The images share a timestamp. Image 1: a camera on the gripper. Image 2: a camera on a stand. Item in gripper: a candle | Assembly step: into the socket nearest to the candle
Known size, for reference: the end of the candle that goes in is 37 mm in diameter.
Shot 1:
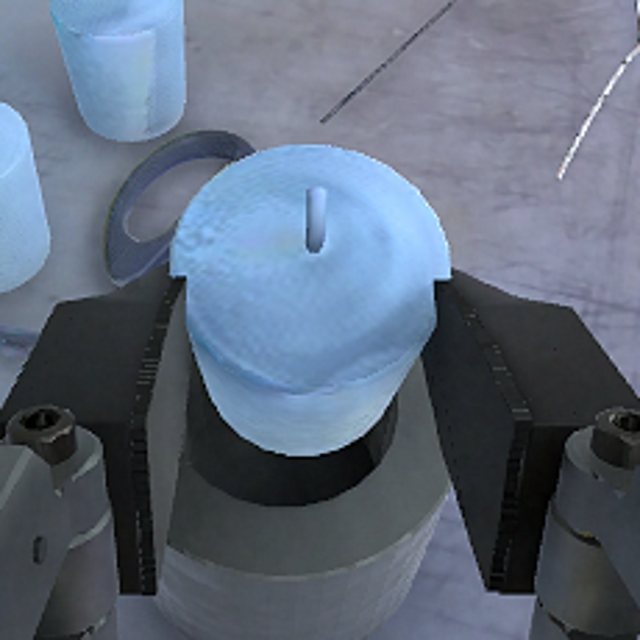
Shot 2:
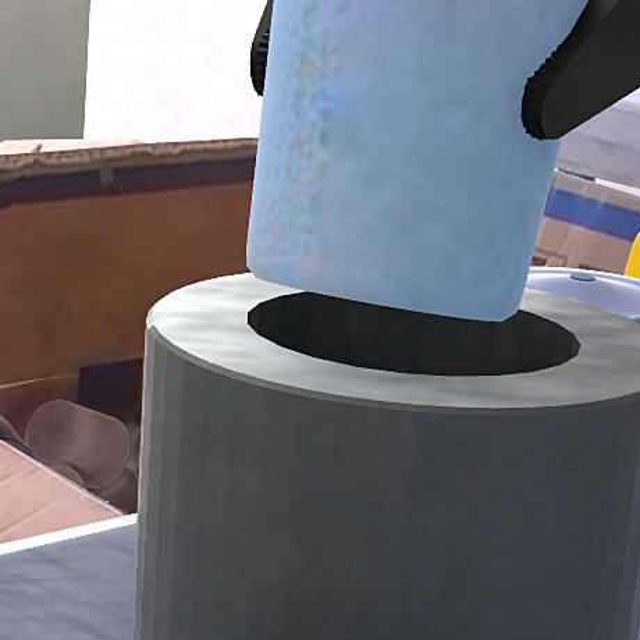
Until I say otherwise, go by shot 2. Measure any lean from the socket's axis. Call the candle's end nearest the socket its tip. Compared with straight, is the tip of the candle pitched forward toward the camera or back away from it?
The tip is pitched forward toward the camera.
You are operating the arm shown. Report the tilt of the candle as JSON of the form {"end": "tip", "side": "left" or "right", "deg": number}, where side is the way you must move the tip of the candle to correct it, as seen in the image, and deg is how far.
{"end": "tip", "side": "right", "deg": 5}
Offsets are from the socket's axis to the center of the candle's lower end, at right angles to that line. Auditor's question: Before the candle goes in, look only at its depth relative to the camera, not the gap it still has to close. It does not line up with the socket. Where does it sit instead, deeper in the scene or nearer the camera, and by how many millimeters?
Nearer the camera, 2.8 mm
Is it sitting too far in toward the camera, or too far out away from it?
Too far in toward the camera
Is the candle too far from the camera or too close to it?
Too close to the camera, by 2.8 mm.
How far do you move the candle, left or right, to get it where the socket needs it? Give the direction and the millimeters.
4.5 mm right
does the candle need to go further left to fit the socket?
no
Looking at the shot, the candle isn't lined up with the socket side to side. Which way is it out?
Left
